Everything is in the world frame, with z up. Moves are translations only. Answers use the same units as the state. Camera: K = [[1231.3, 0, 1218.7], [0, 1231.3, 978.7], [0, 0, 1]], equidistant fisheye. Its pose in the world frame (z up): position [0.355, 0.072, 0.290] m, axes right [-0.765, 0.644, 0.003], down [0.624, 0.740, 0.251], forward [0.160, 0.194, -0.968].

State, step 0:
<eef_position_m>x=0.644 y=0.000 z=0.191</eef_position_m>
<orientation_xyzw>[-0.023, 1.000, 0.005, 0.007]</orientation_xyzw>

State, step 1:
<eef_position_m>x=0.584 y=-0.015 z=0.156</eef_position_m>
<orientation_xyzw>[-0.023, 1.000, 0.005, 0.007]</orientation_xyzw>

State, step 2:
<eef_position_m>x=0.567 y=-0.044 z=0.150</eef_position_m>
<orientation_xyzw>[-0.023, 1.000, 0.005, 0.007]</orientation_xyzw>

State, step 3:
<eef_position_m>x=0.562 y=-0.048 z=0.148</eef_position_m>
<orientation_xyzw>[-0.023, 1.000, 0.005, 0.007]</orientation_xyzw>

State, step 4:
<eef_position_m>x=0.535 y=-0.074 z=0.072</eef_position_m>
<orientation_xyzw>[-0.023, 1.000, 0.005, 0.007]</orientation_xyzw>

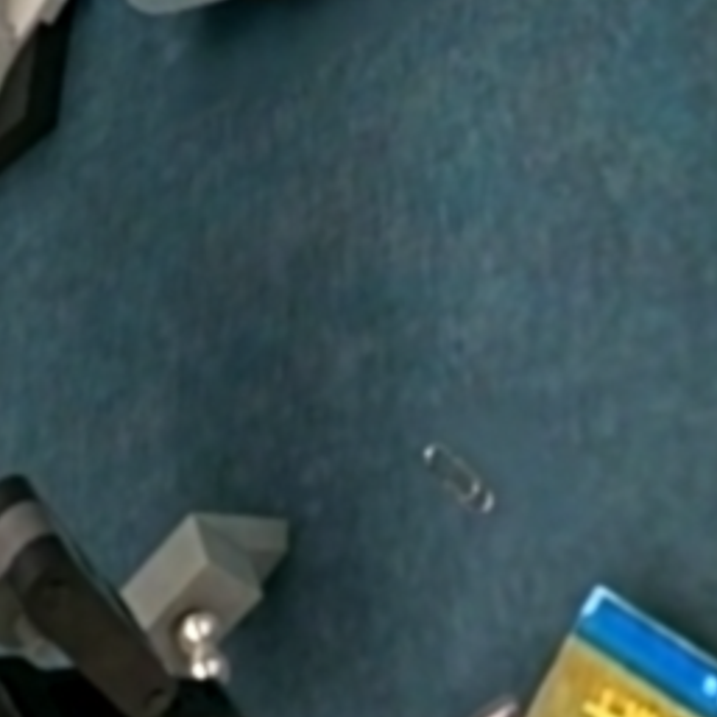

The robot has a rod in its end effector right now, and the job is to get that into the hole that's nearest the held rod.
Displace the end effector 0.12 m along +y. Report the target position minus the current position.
x=0.000 y=0.120 z=0.000

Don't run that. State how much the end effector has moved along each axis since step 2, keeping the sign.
x=-0.032 y=-0.030 z=-0.078
